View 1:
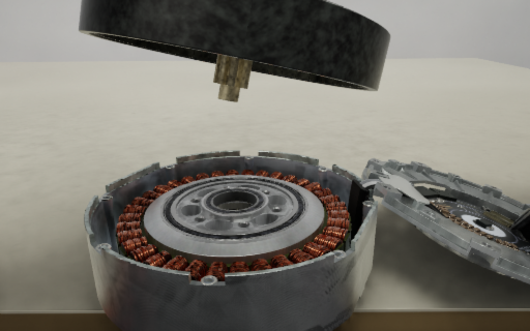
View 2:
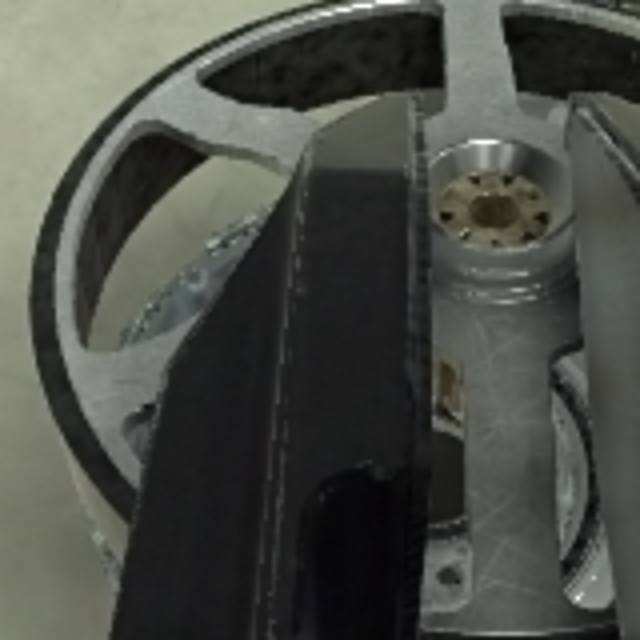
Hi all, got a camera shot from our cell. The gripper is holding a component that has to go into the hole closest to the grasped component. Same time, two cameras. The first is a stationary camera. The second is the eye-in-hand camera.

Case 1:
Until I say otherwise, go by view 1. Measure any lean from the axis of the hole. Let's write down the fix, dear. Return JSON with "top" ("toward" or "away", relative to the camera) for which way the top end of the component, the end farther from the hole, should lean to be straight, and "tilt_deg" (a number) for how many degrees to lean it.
{"top": "toward", "tilt_deg": 8}

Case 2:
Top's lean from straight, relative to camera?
8° away from the camera.

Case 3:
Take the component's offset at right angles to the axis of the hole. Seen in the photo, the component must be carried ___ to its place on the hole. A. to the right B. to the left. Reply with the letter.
A

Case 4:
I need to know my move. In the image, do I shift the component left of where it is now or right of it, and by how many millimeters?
Right of it, 1.0 mm

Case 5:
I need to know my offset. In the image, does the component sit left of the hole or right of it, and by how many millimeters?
Left of it, 1.0 mm

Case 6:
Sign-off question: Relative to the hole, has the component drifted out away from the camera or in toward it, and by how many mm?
In toward the camera, 3.3 mm

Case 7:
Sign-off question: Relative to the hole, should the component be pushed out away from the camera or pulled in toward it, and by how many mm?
Out away from the camera, 3.3 mm

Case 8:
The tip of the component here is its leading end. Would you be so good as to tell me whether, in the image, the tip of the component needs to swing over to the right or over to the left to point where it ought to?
It needs to swing 12° over to the right.

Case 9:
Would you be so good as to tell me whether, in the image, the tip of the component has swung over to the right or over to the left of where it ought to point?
It has swung 12° over to the left.
